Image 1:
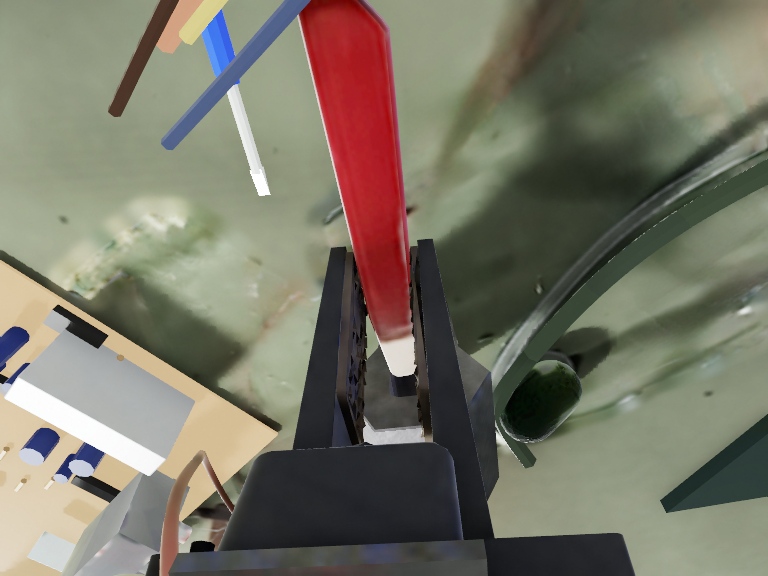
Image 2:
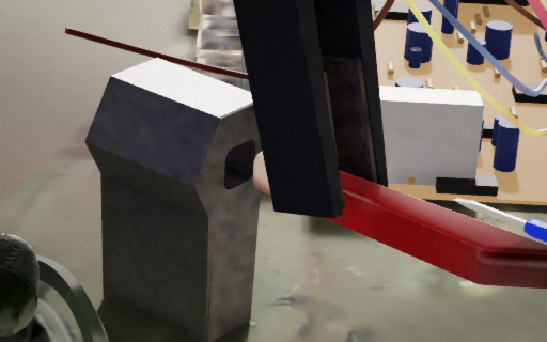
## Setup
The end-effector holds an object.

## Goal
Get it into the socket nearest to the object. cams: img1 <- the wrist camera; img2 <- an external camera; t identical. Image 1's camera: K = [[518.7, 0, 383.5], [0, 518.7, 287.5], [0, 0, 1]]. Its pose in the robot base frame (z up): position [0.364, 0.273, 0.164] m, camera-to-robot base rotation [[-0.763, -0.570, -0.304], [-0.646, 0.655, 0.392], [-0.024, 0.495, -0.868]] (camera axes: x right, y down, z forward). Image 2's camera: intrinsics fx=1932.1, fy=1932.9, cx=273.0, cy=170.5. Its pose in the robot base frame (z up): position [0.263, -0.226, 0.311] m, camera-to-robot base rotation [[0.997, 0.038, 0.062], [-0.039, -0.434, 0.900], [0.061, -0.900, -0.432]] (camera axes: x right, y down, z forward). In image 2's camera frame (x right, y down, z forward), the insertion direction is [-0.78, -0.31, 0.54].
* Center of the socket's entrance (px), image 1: (414, 379)
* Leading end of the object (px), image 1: (404, 365)
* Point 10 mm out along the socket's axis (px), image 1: (410, 353)
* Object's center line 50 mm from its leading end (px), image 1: (376, 214)
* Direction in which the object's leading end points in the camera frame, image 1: [0.17, 0.85, 0.50]
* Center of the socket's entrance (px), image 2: (239, 164)
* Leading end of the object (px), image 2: (258, 166)
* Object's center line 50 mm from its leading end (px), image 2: (382, 213)
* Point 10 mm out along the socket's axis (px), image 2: (263, 174)
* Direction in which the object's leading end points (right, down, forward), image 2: [-0.79, -0.30, 0.54]
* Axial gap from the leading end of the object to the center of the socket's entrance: 6 mm
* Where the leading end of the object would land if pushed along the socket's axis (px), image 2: (244, 161)
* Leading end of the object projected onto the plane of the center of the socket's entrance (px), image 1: (407, 380)
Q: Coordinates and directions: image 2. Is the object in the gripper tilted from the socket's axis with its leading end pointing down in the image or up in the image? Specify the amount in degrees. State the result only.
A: Down, 1°
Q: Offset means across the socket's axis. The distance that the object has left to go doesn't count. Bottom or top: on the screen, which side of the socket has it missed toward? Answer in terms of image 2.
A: top
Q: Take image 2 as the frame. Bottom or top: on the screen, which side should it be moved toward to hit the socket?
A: bottom
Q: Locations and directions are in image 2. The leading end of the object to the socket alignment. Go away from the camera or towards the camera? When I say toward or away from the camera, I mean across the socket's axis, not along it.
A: Towards
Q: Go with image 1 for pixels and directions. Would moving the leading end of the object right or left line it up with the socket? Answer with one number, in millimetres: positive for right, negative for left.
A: 2
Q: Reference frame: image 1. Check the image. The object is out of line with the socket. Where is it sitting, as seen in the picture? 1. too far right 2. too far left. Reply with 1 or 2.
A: 2
